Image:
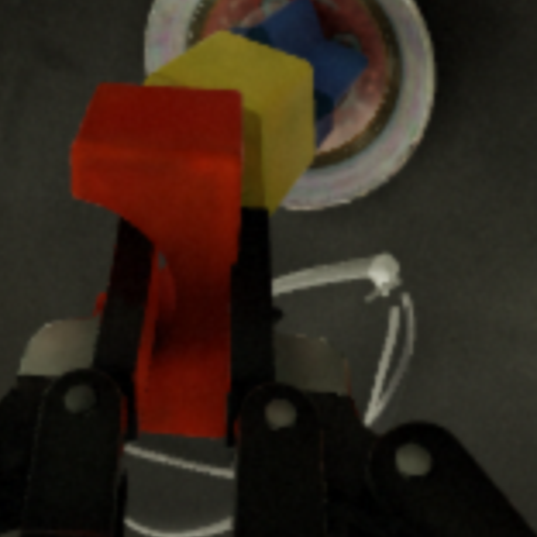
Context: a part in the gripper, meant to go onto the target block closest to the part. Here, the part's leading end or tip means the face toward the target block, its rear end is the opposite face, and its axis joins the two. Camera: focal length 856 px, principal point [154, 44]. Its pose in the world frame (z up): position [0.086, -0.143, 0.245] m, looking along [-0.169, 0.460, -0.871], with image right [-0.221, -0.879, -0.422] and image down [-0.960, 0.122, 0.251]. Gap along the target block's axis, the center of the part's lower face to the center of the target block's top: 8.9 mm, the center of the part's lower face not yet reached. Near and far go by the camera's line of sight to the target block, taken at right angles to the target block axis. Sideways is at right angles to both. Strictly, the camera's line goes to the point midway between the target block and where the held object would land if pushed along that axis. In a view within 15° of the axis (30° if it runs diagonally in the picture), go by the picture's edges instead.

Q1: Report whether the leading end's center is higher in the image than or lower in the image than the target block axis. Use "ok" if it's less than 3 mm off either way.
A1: Lower
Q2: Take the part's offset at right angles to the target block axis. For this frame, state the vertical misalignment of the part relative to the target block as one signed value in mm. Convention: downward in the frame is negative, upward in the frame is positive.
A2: -5 mm
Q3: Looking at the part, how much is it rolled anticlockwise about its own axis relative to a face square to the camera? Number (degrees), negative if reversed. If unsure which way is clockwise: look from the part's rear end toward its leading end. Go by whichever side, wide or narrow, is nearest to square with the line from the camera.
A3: 7
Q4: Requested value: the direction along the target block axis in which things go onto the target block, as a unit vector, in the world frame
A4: [0.00, 0.00, -1.00]
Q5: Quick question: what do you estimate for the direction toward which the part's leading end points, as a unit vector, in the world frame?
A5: [0.14, 0.31, -0.94]
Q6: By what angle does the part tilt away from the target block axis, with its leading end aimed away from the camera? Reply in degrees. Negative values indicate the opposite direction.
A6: 10
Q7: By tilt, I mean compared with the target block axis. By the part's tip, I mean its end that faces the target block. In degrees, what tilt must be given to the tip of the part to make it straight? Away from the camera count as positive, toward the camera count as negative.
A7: -10°
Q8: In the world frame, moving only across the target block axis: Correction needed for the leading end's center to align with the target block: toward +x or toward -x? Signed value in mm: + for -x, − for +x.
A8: -8
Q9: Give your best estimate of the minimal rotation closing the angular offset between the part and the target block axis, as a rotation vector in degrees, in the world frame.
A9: [-18, 8, 0]
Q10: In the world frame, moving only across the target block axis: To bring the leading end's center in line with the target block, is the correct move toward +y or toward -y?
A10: -y
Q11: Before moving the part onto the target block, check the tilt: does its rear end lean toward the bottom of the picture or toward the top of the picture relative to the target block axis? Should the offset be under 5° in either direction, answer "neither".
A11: Down
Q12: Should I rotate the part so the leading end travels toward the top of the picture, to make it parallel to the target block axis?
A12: No
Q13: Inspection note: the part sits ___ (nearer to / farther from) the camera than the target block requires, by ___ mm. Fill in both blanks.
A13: Farther from, 7 mm
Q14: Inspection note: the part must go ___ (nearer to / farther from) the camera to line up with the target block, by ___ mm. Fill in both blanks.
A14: Nearer to, 7 mm
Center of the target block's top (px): [184, 163]
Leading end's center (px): [166, 216]
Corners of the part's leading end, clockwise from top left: [97, 80], [243, 88], [229, 339], [98, 329]
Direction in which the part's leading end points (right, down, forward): [0.10, -0.34, 0.94]
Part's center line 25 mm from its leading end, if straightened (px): [111, 273]
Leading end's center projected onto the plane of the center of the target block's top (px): [182, 199]
